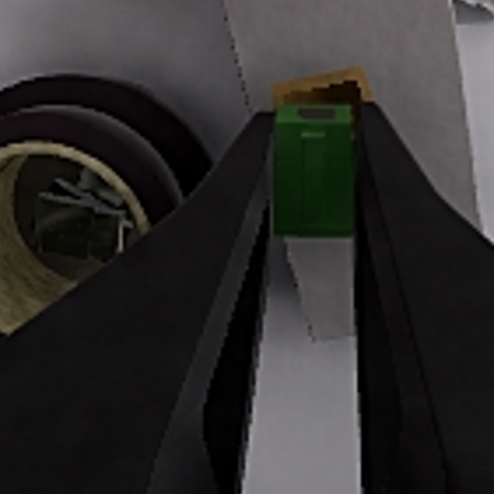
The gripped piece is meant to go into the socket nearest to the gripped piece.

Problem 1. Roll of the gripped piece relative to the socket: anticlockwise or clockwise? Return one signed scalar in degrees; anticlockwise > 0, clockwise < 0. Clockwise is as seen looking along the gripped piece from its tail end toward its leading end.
-11
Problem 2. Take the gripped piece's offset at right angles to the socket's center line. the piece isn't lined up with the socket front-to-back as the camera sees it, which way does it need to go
forward, toward the camera
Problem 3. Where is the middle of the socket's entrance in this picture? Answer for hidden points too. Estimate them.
x=331, y=143
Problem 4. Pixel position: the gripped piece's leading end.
x=314, y=157
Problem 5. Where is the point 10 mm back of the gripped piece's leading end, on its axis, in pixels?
x=313, y=186
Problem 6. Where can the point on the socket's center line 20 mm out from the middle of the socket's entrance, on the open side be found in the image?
x=339, y=206
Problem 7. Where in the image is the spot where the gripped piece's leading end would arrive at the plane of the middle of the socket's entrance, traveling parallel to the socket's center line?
x=314, y=154
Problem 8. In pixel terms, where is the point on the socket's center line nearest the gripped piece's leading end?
x=331, y=146
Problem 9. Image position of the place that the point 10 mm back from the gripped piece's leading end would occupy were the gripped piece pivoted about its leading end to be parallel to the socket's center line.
x=316, y=187
